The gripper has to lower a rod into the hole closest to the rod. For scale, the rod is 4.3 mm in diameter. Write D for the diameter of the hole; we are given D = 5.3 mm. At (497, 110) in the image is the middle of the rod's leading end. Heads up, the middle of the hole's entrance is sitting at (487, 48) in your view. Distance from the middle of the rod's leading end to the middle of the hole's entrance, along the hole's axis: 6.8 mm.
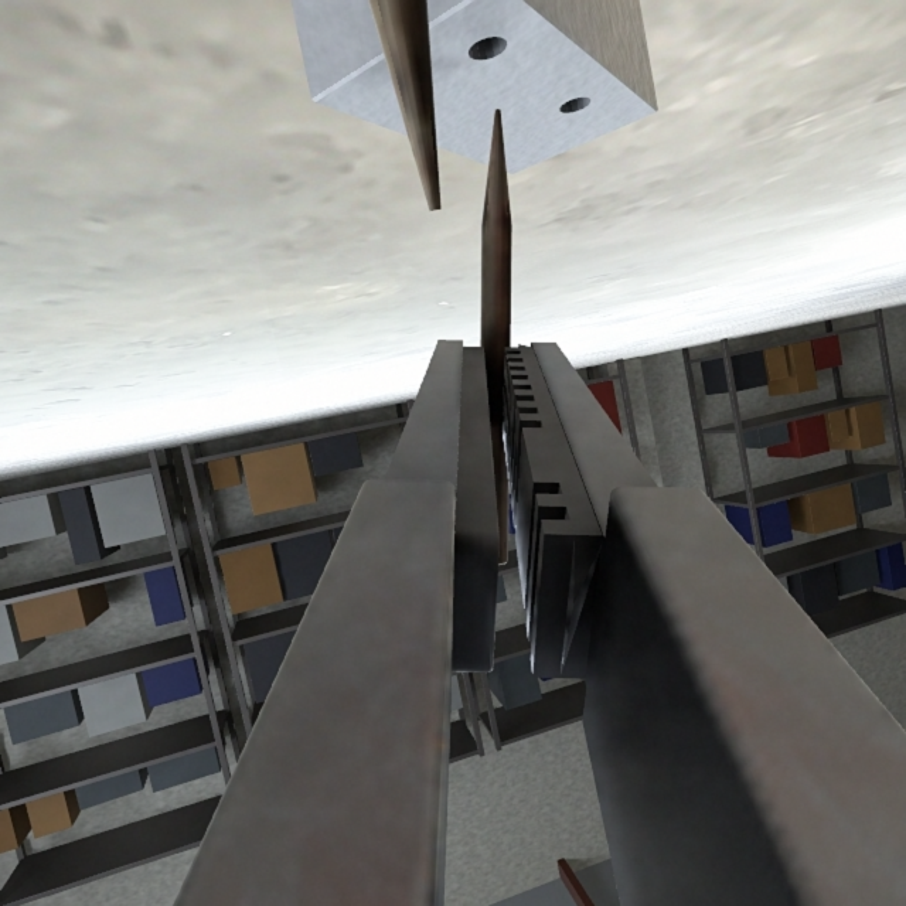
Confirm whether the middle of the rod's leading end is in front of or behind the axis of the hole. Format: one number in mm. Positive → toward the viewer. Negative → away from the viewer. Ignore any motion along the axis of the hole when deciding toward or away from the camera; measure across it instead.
-3
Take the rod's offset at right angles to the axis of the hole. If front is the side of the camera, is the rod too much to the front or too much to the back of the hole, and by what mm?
Too much to the back, 3 mm.
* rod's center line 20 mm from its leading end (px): (496, 254)
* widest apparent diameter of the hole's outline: 40 px
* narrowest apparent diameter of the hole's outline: 20 px
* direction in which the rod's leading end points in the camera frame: [0.01, -1.00, -0.07]
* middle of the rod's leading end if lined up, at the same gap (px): (497, 99)
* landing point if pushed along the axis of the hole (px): (488, 61)
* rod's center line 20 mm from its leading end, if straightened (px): (524, 251)
